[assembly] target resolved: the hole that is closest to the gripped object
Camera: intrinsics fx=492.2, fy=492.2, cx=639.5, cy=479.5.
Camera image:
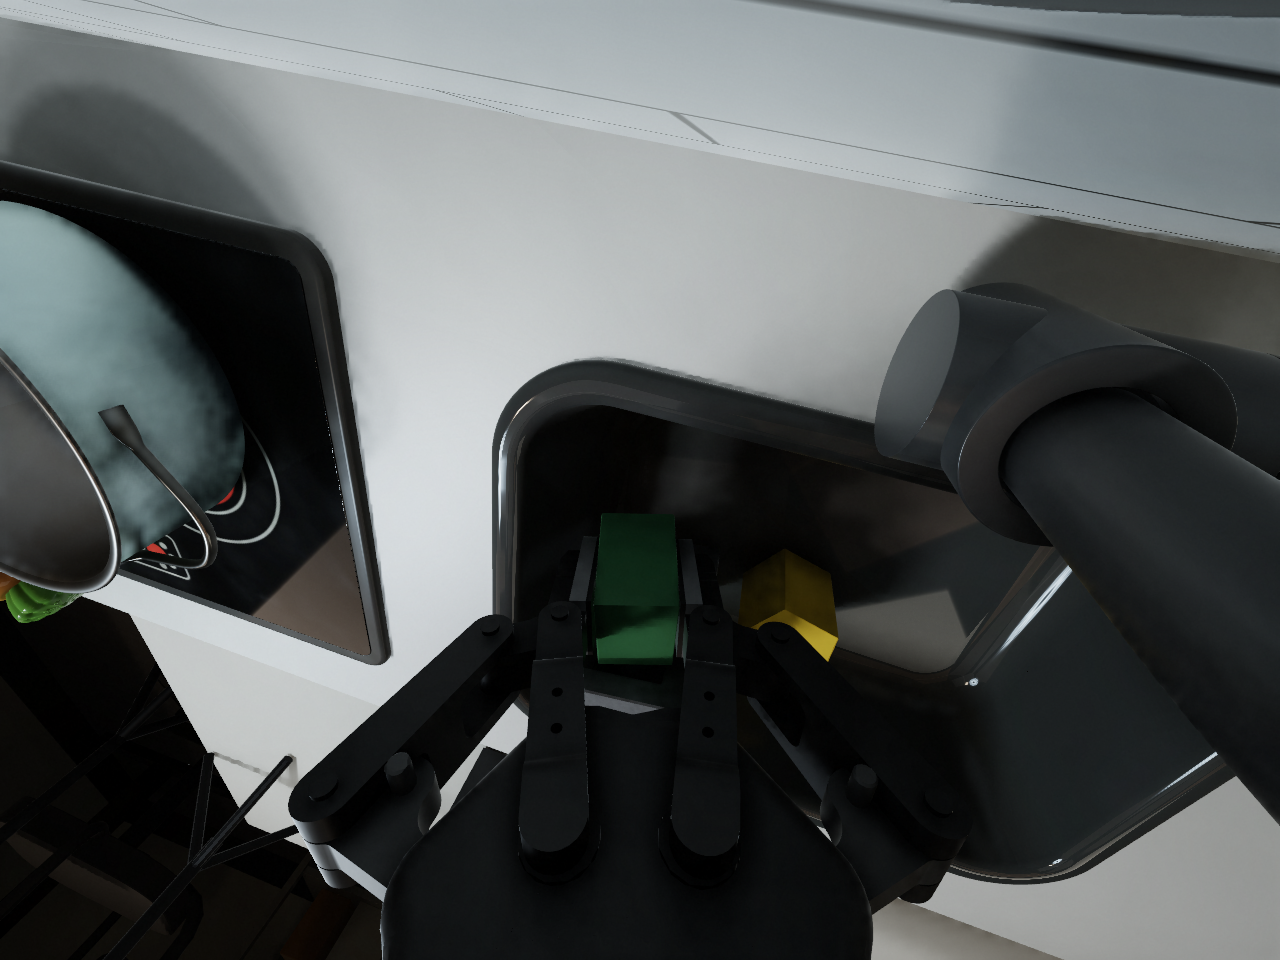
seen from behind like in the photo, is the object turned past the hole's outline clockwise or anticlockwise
anticlockwise

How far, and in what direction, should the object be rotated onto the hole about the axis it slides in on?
13 degrees clockwise

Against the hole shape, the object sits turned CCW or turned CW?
CCW

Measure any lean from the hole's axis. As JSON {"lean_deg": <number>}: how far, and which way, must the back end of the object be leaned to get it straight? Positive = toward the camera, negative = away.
{"lean_deg": -12}

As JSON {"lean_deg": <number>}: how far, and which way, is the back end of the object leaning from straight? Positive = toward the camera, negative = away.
{"lean_deg": 12}

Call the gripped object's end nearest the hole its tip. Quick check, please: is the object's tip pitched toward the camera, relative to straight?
No

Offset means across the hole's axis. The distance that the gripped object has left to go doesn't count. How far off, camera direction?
2 mm too far from the camera.

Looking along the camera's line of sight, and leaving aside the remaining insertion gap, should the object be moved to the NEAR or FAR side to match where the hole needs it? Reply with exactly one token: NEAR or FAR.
NEAR

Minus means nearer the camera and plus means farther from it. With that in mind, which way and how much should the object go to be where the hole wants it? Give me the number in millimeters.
-2 mm
